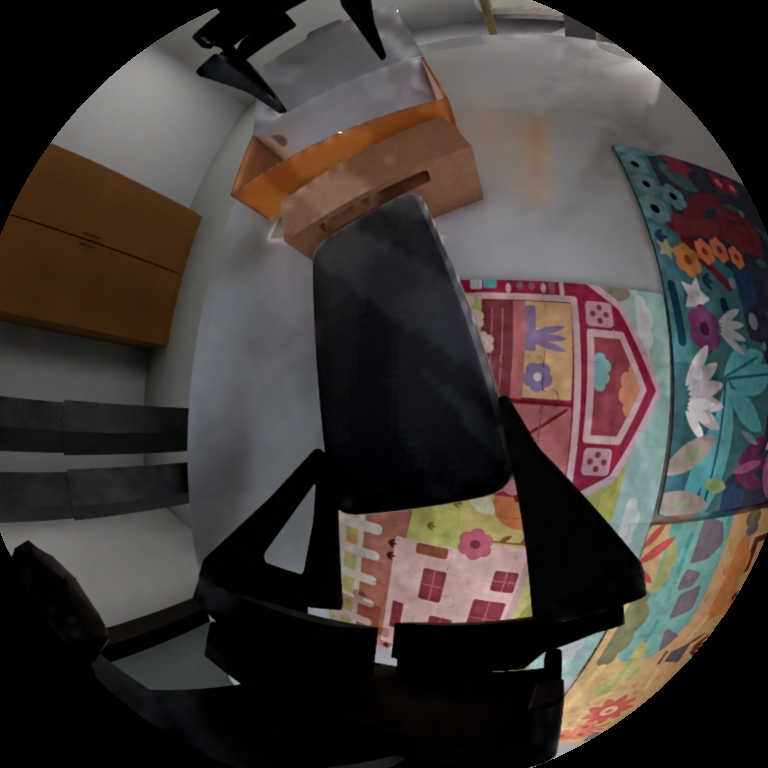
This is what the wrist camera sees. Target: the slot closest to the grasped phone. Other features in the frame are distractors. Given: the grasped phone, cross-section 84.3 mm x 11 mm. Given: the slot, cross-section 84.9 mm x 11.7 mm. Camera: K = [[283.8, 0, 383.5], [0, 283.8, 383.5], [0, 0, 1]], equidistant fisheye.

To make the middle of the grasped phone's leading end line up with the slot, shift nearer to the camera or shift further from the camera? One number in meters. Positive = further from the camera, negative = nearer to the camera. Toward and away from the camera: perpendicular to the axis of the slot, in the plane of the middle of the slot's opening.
-0.0045
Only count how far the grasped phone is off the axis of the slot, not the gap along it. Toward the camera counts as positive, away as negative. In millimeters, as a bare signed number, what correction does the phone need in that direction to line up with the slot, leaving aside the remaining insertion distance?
4.5
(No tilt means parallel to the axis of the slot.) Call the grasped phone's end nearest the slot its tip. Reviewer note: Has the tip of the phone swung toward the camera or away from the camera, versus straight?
The tip has swung 9° away from the camera.
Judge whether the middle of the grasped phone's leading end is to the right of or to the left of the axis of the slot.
left
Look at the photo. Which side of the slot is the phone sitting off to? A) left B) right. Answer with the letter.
A
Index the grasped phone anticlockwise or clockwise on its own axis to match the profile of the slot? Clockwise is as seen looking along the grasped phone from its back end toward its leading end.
clockwise
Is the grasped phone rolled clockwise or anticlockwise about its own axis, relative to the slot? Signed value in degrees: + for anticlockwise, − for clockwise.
4
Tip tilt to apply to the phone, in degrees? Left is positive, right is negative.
+4°
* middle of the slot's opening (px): (373, 201)
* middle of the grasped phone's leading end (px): (363, 221)
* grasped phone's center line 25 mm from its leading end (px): (368, 244)
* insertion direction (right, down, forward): [-0.26, -0.94, 0.21]
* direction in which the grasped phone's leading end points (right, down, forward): [-0.16, -0.92, 0.35]
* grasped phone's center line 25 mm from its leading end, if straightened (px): (372, 247)
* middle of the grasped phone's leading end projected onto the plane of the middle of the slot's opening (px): (360, 210)
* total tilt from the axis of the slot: 10°
